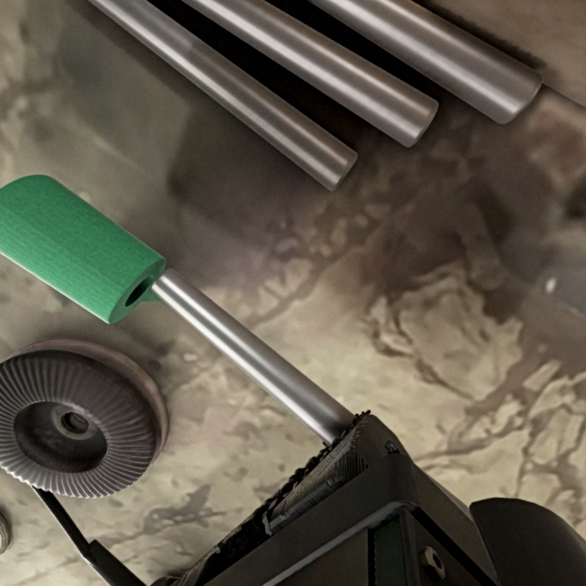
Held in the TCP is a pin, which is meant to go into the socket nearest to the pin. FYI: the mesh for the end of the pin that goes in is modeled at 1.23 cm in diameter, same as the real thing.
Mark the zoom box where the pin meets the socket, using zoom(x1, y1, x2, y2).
zoom(90, 200, 280, 390)
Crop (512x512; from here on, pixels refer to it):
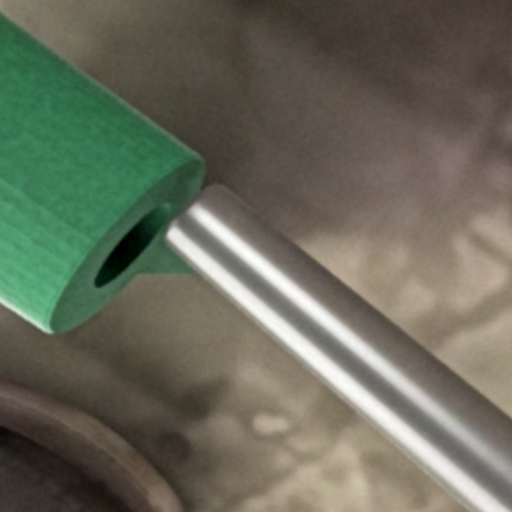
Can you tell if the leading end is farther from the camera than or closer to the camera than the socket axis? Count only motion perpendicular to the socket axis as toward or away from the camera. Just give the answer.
Closer
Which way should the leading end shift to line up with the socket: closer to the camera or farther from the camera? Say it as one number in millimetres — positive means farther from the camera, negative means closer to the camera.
3.5
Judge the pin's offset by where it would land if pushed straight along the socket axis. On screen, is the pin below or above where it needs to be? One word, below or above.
above
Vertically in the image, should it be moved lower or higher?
Lower
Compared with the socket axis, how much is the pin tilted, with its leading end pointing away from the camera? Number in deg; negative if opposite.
2
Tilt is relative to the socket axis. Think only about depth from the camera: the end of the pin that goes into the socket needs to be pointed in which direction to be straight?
Toward the camera
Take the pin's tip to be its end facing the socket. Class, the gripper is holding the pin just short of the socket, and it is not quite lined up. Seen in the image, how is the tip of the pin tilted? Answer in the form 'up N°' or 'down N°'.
up 5°
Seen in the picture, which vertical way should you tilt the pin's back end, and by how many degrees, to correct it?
Up, 5°
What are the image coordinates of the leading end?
(190, 210)
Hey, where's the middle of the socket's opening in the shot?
(133, 245)
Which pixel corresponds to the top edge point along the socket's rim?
(168, 203)
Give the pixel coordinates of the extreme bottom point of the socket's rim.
(96, 287)
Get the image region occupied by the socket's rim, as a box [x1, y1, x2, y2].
[94, 203, 169, 287]
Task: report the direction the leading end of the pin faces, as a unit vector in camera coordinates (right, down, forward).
[-0.74, -0.66, -0.11]
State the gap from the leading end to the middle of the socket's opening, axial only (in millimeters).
3.3 mm
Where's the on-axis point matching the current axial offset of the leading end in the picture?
(154, 260)
